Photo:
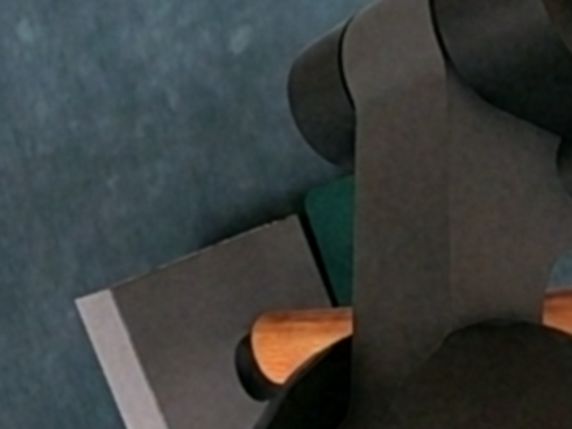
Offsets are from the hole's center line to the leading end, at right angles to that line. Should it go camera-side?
No.

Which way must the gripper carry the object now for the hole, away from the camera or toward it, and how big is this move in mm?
Away from the camera, 4.3 mm.

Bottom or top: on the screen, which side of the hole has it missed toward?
top

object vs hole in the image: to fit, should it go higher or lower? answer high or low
low

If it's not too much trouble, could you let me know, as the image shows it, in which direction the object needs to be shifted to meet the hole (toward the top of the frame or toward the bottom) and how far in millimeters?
Toward the bottom of the frame, 7.7 mm
